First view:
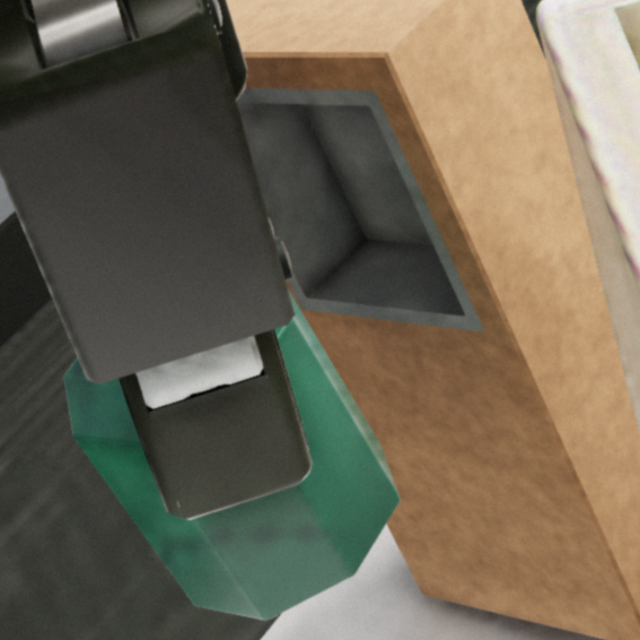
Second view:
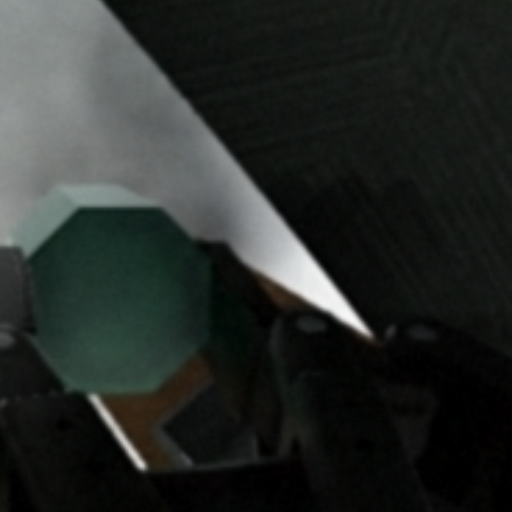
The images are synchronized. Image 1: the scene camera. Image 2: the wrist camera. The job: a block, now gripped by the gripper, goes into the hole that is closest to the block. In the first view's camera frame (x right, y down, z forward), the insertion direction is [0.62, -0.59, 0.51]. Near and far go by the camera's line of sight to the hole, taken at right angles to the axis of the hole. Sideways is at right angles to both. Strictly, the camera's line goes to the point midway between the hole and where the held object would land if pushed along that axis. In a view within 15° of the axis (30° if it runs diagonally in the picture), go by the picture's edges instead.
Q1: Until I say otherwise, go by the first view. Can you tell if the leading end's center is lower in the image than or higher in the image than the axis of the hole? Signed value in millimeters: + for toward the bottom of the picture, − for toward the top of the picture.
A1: 11.8
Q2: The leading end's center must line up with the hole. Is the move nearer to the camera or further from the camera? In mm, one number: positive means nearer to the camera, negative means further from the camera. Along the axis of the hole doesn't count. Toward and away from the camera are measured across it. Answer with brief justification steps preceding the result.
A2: The first view: leading end at (291,351), hole at (335,207)
The second view: leading end at (160,337), hole at (257,409)
Let g be the gap along the axis, d the offset away from the first view's camera, and s the offset downward in the first view
s ≈ 11.8 mm
In the first view it looks 20.7 mm out along the axis: 0.84 g + 0.54 d - 0.01 s = 20.7
In the second view it looks -7.5 mm across the axis (right is positive): 0.79 d - 0.61 s = -7.5
Solving: g = 25.0 mm, d = -0.4 mm
=> -0.4
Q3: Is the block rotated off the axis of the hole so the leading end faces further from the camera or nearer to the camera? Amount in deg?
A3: 1 degree further
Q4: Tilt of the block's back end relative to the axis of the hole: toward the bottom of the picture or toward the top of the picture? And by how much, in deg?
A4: 9 degrees down
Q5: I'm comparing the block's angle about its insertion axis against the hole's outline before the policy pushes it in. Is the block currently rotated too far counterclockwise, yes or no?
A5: No.
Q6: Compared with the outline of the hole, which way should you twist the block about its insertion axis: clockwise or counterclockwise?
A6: Twist it counterclockwise.
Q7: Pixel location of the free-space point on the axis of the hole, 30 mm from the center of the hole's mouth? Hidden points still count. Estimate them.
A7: (219,317)
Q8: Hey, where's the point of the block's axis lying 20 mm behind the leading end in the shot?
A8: (226,443)
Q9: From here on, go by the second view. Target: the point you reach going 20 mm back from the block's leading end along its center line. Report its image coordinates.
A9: (99,275)
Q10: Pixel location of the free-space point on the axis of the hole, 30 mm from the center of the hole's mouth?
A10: (187,316)
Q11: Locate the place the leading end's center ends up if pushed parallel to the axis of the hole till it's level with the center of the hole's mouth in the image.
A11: (217,410)
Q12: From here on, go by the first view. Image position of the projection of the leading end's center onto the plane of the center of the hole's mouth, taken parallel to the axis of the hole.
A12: (385,258)
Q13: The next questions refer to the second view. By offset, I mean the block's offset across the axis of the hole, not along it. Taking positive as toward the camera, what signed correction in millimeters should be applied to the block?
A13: +9.3 mm
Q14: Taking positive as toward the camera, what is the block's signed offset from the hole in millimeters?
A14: -9.3 mm
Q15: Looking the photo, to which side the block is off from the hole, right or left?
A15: Left
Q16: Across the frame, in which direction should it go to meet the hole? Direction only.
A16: right
